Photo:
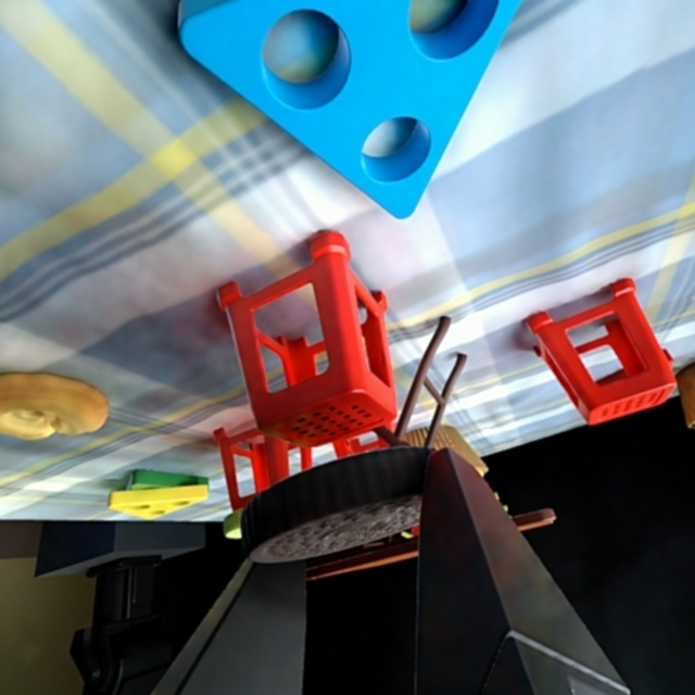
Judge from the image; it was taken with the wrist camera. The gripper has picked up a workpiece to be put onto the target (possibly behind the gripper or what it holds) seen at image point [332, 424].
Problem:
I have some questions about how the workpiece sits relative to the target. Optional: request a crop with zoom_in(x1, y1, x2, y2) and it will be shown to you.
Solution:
zoom_in(100, 250, 470, 620)
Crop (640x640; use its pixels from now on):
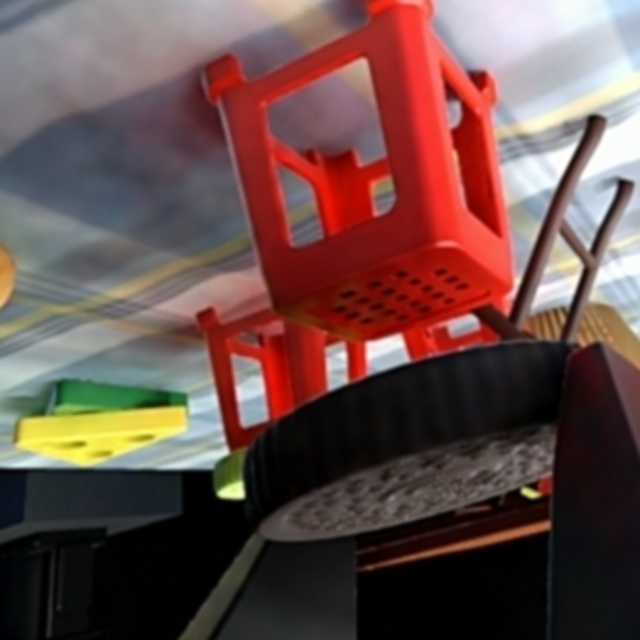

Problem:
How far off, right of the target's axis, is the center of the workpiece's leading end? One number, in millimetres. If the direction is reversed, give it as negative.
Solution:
1

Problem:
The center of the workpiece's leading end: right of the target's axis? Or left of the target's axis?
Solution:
right

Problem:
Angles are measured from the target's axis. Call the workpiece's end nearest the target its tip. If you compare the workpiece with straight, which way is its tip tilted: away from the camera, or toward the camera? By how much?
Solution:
Away from the camera, 3.6 degrees

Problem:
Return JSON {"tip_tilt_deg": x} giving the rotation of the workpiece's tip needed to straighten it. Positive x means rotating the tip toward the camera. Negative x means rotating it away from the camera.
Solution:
{"tip_tilt_deg": 3.6}

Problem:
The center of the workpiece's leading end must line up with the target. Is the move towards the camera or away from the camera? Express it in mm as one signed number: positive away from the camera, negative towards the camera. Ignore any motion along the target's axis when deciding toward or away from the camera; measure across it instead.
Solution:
6

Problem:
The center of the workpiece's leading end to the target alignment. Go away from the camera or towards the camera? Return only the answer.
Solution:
away

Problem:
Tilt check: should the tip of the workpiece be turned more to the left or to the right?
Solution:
right

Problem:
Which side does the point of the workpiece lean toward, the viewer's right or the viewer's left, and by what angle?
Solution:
The viewer's left, 3.2°
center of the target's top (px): (401, 301)
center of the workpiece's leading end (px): (428, 414)
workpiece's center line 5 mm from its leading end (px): (439, 455)
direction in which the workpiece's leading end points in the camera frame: [-0.25, -0.80, 0.54]
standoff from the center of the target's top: 17 mm
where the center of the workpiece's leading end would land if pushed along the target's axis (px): (403, 286)
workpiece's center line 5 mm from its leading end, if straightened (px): (437, 456)
